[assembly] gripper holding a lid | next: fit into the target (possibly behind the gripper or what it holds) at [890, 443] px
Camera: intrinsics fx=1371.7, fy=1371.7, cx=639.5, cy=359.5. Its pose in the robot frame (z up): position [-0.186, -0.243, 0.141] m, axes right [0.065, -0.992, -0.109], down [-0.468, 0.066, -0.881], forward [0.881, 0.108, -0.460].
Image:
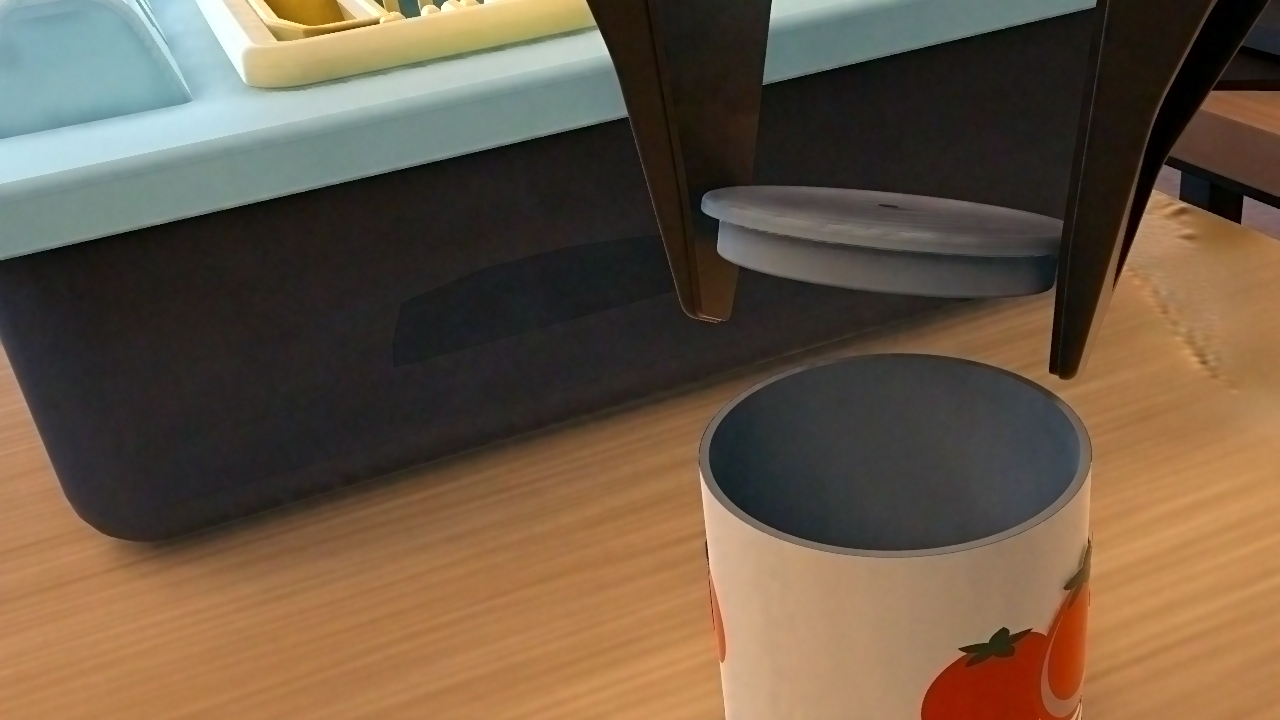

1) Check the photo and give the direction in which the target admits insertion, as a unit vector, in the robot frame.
[0.00, 0.00, -1.00]

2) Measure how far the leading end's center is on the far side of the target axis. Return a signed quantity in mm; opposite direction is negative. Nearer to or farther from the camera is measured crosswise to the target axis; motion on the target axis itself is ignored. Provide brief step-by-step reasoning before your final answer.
Leading end at (882, 266), target at (890, 443)
Gap along the axis ≈ 12.7 mm
Pushed straight in, it lands at (884, 356)
Its miss has a component of 86.2 px away from the camera
Scale that way ≈ 4.07 px/mm
Offset = 86.2 / 4.07 = 21.2 mm
Answer: +21.2

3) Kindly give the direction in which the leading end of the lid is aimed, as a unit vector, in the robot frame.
[-0.26, 0.17, -0.95]

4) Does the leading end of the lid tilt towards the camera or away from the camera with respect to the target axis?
towards

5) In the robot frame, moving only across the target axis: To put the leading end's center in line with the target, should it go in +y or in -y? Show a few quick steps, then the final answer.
Move right ≈ 0.3 mm, along [-0.08, -1.00, 0.00]
Move away from the camera ≈ -21.2 mm, along [1.00, -0.08, 0.00]
y: 0.3 × -1.0 + -21.2 × -0.08 = 1.4 mm
Answer: +y

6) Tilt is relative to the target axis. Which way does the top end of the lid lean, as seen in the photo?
Right

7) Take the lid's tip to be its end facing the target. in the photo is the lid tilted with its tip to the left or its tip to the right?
left

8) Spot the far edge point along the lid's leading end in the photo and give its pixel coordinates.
(875, 244)

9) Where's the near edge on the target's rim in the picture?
(893, 552)

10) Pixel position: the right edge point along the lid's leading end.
(1052, 283)

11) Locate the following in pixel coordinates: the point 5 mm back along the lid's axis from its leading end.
(886, 226)

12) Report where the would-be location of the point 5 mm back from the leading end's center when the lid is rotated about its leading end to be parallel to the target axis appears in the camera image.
(881, 229)

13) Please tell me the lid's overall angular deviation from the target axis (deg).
18 deg
